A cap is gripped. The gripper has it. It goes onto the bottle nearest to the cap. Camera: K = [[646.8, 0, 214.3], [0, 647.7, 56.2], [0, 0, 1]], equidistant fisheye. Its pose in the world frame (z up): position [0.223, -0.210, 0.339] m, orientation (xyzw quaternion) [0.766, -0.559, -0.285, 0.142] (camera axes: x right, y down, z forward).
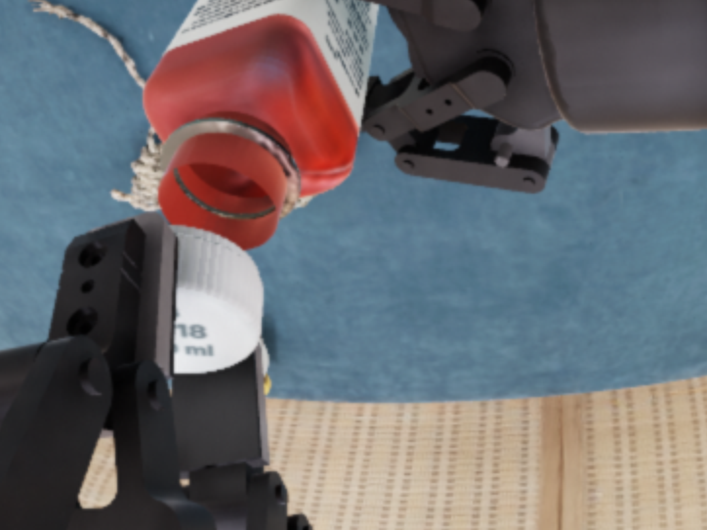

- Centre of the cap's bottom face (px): [178, 275]
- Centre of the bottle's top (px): [228, 178]
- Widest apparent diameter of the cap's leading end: 161 px
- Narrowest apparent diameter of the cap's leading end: 92 px
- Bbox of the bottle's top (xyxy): [160, 121, 300, 228]
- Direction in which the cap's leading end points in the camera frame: [0.08, -0.57, 0.82]
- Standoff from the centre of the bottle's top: 42.6 mm
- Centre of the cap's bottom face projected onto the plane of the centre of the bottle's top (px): [226, 160]
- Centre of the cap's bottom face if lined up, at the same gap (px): [183, 292]
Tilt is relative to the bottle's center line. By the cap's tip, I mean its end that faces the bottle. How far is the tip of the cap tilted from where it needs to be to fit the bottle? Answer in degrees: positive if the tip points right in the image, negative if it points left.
-11°
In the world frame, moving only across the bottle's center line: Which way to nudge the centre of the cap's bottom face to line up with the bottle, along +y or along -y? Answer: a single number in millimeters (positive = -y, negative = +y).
+2.4
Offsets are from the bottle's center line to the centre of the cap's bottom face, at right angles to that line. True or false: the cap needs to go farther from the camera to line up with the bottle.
True
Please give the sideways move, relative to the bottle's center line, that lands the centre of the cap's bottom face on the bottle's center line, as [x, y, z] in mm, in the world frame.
[-6.7, -2.4, 0.0]
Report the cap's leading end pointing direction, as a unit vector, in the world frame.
[-0.03, 0.19, -0.98]
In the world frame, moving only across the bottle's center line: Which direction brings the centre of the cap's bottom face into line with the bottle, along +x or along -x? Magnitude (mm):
6.7 mm -x
